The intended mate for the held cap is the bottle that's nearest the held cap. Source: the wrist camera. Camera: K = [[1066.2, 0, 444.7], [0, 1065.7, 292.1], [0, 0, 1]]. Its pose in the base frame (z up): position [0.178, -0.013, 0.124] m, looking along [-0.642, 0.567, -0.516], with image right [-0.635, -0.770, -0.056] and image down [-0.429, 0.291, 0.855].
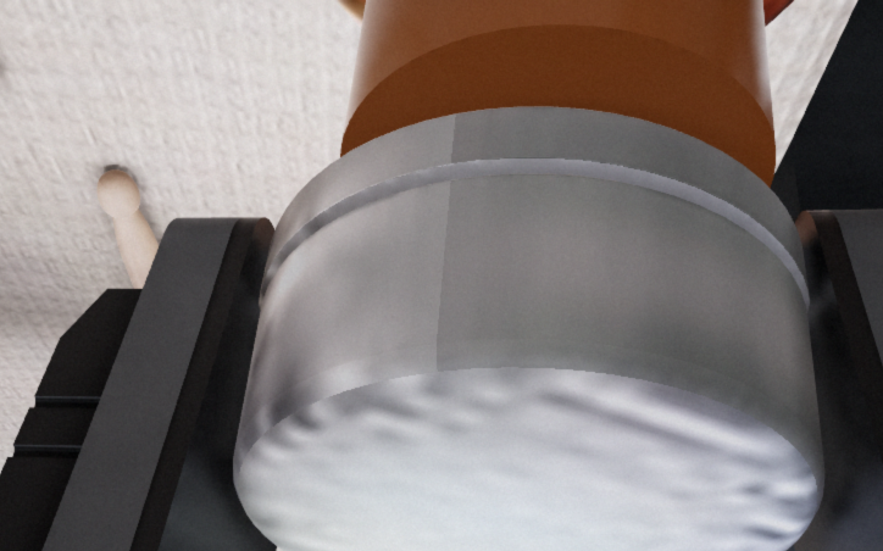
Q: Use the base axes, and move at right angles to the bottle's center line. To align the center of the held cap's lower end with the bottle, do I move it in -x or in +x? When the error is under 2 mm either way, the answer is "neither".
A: neither
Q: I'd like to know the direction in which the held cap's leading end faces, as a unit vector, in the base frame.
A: [-0.06, 0.06, -1.00]
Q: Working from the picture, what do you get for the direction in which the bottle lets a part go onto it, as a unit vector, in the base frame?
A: [0.00, 0.00, -1.00]
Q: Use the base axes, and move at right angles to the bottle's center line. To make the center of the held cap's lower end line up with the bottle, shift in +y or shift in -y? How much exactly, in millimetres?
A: -y, 3 mm
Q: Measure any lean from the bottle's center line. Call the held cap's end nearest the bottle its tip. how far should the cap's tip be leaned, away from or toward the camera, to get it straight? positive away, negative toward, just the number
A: -4°
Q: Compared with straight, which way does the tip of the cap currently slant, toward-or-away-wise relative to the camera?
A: Away from the camera
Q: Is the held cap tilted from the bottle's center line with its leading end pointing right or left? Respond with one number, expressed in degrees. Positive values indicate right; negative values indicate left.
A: -1
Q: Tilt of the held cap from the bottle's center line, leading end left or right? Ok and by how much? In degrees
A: left, 1 deg
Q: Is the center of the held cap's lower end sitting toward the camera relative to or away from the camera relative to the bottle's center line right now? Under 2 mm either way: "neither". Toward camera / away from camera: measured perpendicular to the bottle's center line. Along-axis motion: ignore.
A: away
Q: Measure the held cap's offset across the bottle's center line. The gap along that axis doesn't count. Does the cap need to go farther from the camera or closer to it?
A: Closer to the camera, by 3 mm.
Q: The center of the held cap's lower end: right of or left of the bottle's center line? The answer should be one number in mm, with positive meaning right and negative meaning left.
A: -2
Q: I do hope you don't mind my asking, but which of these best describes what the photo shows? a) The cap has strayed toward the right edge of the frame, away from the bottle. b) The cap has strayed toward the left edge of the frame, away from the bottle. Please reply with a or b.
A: b
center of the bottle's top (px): [553, 181]
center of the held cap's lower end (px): [530, 293]
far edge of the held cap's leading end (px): [530, 420]
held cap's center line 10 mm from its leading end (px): [530, 405]
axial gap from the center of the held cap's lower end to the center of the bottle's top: 9 mm
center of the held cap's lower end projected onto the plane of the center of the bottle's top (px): [531, 204]
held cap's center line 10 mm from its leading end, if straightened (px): [528, 409]
